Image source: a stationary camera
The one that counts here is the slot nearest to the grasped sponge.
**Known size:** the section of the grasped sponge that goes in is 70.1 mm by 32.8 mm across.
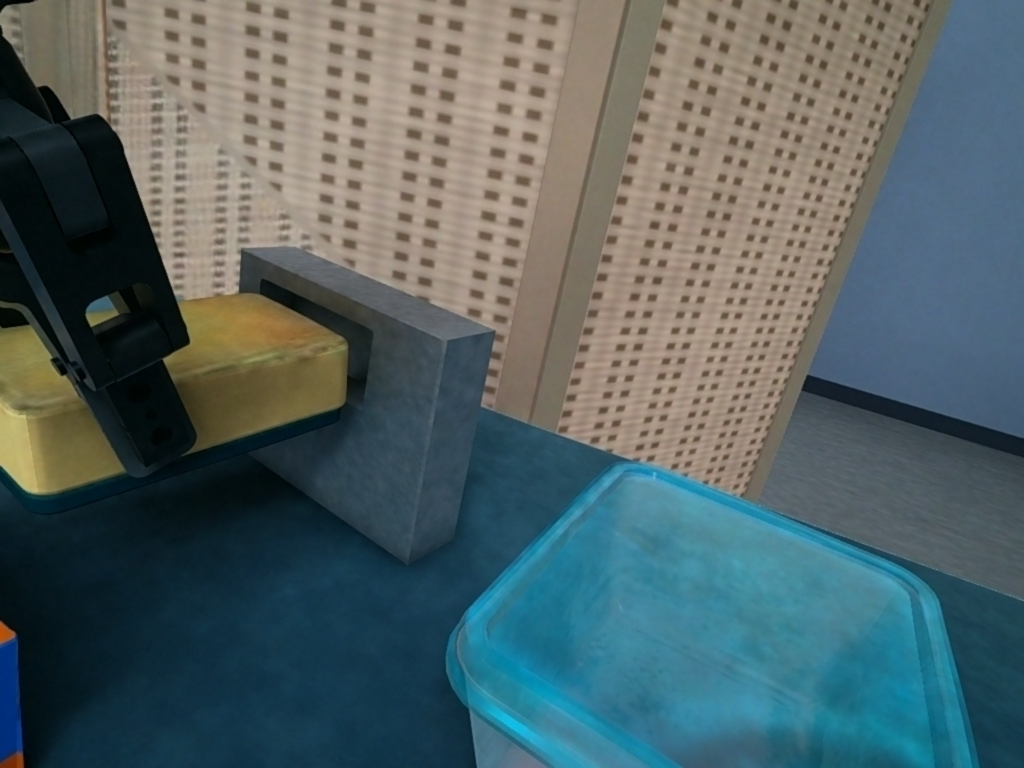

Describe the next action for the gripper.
Tilt the grasped sponge's back end 4° toward the camera, pivoting on its leading end. Move the grasped sponge 3.5 mm up in the image. Then push it straight in.
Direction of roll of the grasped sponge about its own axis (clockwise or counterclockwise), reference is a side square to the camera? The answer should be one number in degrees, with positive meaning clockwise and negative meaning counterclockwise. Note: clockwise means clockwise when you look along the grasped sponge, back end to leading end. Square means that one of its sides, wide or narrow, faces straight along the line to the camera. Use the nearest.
27
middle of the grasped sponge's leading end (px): [302, 351]
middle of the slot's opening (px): [309, 341]
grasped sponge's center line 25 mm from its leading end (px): [246, 363]
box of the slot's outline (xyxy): [255, 277, 373, 411]
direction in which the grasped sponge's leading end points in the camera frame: [0.63, -0.22, 0.75]
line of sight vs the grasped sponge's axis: 58°
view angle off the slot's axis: 53°
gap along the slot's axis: 4.5 mm
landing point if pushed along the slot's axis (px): [311, 349]
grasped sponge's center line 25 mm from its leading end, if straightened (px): [248, 360]
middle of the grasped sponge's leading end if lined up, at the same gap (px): [300, 342]
